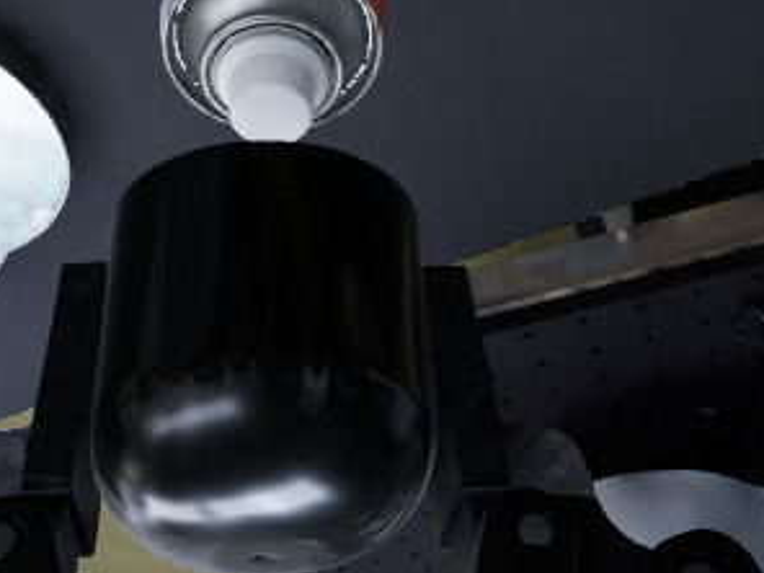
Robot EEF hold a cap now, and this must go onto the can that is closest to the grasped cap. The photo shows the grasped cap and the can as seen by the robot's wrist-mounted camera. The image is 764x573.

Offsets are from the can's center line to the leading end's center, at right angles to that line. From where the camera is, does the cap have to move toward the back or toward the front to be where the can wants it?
back
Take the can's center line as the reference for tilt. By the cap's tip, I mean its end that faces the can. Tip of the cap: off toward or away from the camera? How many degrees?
Toward, 8°
